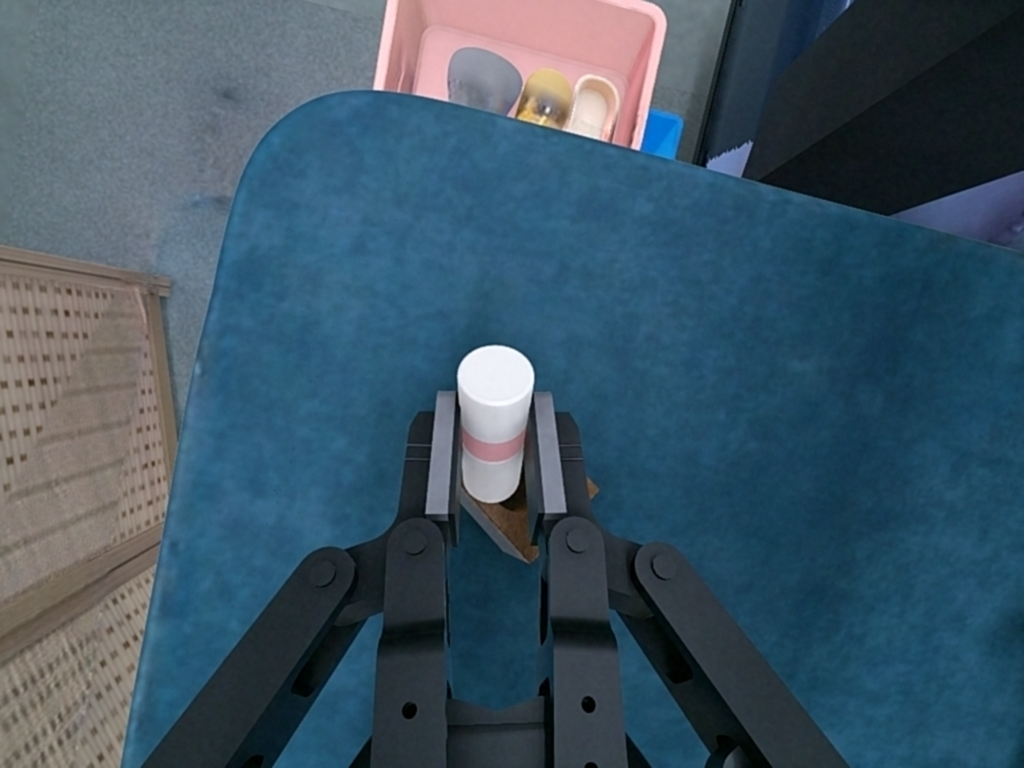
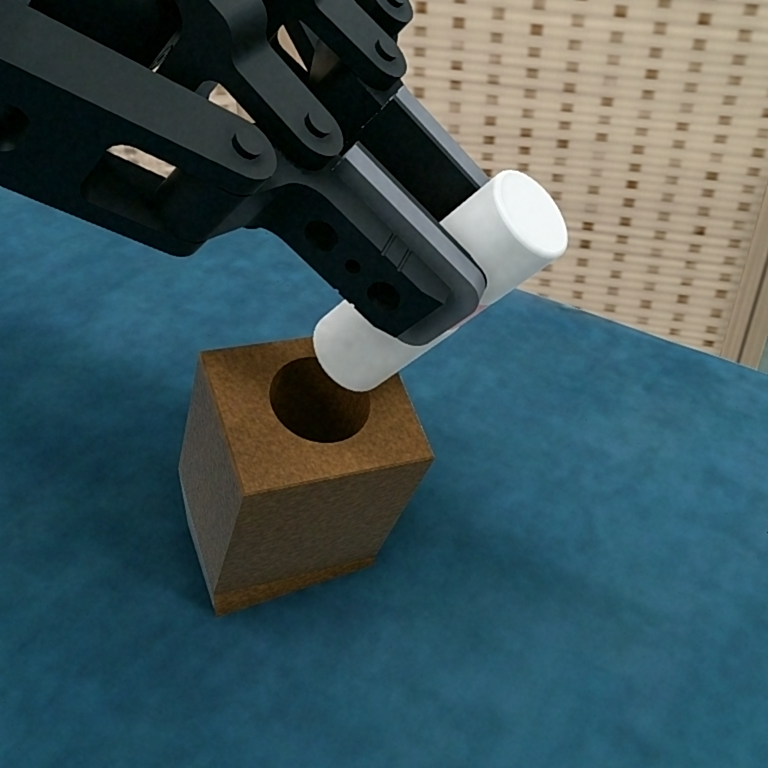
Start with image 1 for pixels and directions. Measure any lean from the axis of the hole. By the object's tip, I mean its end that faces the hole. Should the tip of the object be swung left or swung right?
It should be swung left.
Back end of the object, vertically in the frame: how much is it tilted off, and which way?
21.9°, up
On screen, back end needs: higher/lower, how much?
Lower, 21.9°
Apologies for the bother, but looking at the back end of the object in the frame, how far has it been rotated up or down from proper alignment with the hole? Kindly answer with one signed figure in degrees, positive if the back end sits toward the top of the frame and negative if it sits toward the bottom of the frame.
+21.9°
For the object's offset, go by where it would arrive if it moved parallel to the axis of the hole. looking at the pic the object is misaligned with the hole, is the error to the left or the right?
to the left
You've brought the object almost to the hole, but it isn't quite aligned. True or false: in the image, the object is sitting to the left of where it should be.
True
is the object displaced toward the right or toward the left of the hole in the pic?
toward the left
